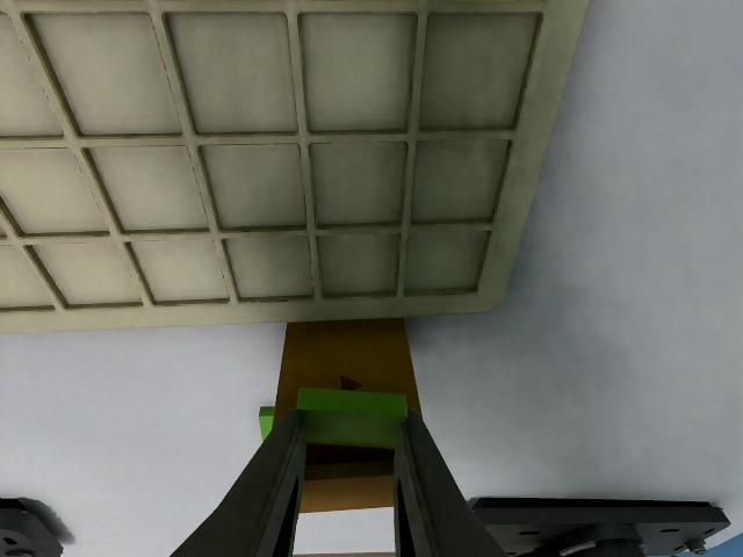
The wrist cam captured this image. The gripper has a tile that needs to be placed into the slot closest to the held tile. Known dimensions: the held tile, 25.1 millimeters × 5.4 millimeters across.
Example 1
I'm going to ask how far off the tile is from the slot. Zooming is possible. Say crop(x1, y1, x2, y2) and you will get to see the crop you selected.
crop(180, 300, 390, 510)
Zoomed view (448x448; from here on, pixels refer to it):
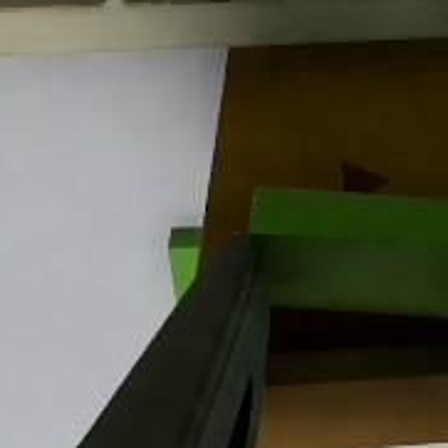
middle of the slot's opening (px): (360, 308)
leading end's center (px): (364, 291)
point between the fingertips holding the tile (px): (365, 263)
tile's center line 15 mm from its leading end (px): (366, 250)
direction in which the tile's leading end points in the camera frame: [-0.06, 0.63, 0.77]
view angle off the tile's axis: 17 degrees
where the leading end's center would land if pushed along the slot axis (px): (365, 309)
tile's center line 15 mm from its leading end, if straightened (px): (359, 224)
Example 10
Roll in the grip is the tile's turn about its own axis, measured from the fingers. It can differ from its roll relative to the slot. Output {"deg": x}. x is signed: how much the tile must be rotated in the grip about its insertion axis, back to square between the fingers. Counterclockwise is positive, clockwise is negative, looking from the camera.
{"deg": 2}
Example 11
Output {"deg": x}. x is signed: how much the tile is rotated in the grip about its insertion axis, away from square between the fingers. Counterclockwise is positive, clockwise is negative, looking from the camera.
{"deg": -2}
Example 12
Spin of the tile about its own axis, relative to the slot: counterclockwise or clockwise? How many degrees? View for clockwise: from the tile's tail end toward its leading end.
6 degrees clockwise
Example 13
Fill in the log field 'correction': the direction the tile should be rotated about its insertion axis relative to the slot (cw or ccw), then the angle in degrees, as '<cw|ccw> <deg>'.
ccw 6
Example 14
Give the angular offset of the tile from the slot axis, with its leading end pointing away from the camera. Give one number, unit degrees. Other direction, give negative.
13
